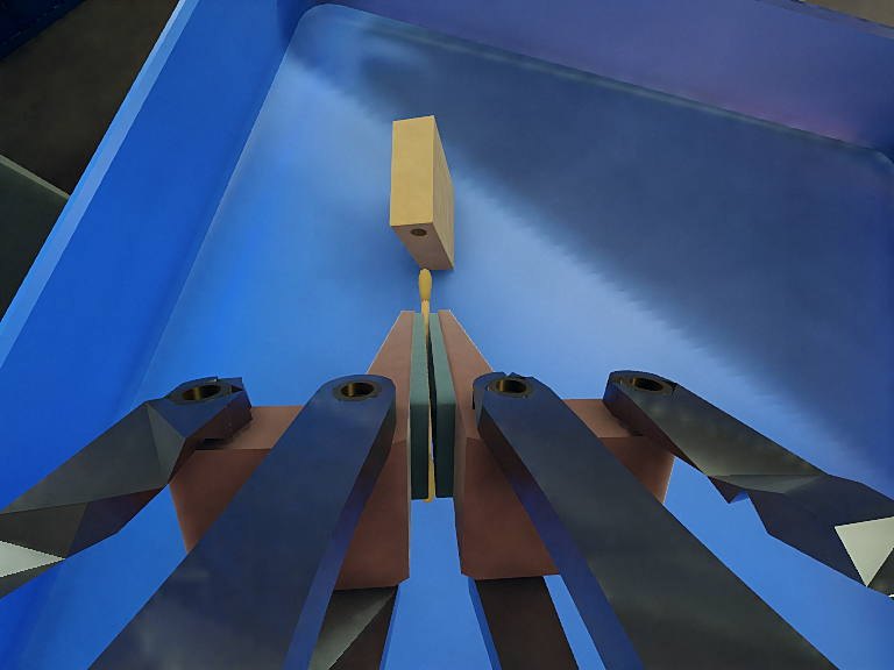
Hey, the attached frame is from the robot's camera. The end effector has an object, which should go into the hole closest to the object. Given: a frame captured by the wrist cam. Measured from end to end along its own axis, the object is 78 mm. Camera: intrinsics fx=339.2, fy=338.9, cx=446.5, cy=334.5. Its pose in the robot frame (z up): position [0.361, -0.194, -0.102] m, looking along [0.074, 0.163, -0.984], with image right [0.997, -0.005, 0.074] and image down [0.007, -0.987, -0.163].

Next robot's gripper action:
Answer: Tilt the object's back end 11 degrees to the far side, pivoting on its leading end. Shift the object 2.5 mm left and 3.9 mm to the near side. Then slide it straight in.
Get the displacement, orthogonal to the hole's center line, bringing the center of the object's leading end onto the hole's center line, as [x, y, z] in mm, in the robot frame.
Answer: [-2.5, 0.0, 4.0]
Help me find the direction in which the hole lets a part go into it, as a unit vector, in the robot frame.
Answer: [0.01, 1.00, 0.00]
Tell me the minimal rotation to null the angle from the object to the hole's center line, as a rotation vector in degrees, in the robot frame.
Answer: [11, 0, -1]
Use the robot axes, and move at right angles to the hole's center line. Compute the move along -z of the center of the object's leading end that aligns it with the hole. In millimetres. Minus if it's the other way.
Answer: -4.0
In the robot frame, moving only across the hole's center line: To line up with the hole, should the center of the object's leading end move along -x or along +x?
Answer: -x
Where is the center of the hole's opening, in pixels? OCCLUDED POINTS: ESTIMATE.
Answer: [418, 232]
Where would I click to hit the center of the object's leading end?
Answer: [424, 269]
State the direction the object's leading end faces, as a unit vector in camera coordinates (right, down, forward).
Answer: [-0.03, -0.94, 0.35]
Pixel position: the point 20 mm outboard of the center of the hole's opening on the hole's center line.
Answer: [417, 285]
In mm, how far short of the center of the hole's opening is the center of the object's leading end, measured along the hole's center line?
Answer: 12.7 mm
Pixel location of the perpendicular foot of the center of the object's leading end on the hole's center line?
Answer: [418, 265]
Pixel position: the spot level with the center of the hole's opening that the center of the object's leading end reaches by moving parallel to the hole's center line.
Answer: [425, 237]
